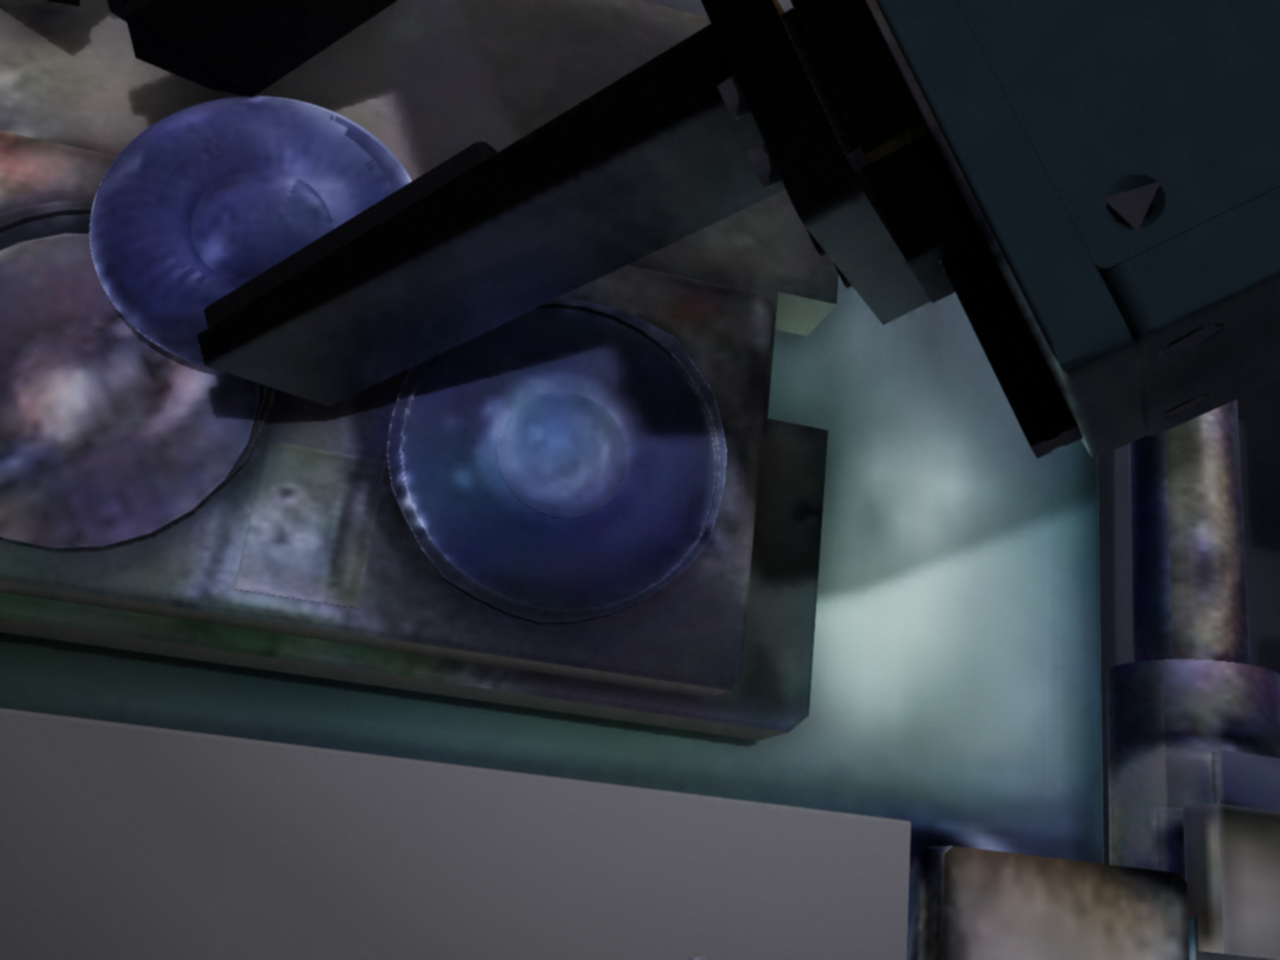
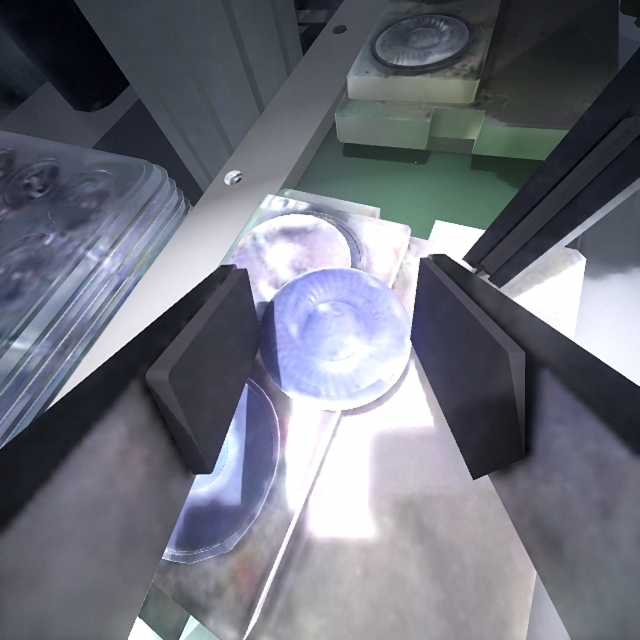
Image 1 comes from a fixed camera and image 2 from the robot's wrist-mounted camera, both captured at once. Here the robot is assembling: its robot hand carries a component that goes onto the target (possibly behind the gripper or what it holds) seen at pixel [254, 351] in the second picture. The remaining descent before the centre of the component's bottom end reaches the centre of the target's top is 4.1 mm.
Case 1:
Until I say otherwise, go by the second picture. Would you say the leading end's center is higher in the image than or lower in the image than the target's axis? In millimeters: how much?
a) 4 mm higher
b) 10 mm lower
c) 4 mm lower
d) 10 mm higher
a

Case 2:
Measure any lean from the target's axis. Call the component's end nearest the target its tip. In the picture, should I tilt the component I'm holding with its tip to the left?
No

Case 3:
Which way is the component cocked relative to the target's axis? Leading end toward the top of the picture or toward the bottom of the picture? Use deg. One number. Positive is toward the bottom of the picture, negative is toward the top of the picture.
1

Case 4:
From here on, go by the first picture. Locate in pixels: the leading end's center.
[262, 229]

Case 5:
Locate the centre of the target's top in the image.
[336, 403]

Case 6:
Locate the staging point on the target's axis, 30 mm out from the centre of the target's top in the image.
[337, 317]

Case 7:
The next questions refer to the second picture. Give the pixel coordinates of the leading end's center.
[333, 330]

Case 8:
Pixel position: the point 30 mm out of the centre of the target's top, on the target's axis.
[203, 312]

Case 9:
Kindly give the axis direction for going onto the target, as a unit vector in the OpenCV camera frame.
[0.16, 0.39, 0.91]

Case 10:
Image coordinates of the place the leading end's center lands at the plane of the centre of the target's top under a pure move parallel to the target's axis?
[335, 335]

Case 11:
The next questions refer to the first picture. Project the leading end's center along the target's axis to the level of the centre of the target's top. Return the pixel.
[264, 243]

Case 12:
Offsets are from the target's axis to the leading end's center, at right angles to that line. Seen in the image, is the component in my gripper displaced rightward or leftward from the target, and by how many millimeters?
Leftward, 9 mm

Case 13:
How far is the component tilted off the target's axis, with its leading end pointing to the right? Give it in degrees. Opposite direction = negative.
1
